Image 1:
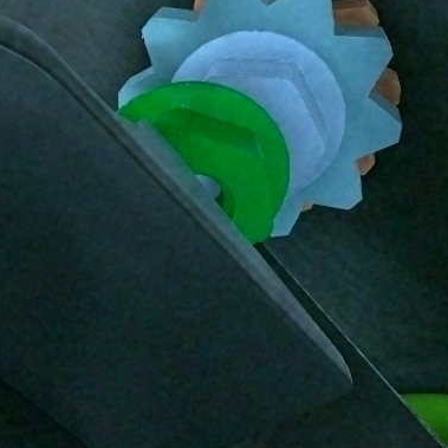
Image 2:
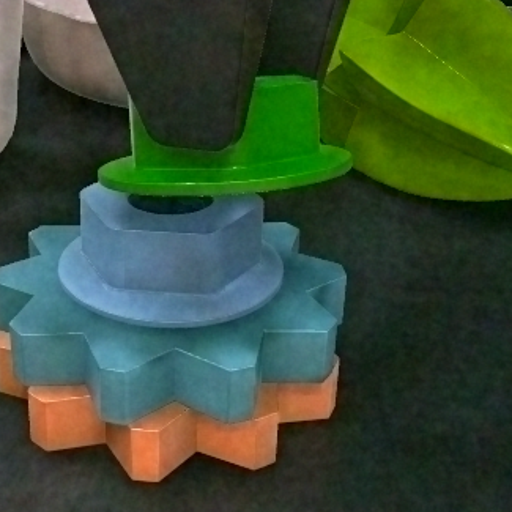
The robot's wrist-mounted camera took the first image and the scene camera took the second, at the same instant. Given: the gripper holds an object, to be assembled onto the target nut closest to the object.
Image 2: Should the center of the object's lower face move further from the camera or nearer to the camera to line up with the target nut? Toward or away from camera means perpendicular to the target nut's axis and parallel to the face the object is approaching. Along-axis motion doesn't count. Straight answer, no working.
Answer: further
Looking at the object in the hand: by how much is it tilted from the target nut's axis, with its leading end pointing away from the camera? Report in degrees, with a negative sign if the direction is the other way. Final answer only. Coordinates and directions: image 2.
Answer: -13
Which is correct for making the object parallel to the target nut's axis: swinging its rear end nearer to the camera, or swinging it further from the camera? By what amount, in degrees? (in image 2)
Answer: 13° nearer
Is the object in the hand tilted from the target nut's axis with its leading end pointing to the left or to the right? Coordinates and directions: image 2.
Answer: right
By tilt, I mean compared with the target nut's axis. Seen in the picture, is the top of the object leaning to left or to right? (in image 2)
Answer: left
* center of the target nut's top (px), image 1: (244, 143)
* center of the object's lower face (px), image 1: (188, 173)
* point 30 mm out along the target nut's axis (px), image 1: (221, 229)
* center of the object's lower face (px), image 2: (223, 174)
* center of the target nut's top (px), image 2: (171, 195)
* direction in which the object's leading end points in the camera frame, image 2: [0.08, 0.98, 0.18]
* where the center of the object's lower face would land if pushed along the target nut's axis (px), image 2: (221, 214)
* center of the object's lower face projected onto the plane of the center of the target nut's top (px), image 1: (194, 159)
